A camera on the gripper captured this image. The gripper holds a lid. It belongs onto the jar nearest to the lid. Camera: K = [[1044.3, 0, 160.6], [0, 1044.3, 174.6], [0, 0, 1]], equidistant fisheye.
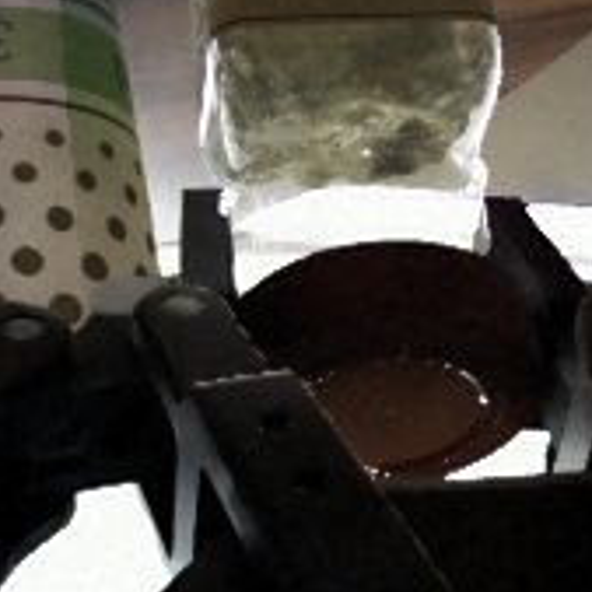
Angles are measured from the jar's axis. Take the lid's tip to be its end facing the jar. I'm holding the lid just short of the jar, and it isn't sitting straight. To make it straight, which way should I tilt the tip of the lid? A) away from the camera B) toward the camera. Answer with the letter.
B
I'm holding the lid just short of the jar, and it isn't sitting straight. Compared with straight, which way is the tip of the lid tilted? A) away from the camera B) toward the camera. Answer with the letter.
A
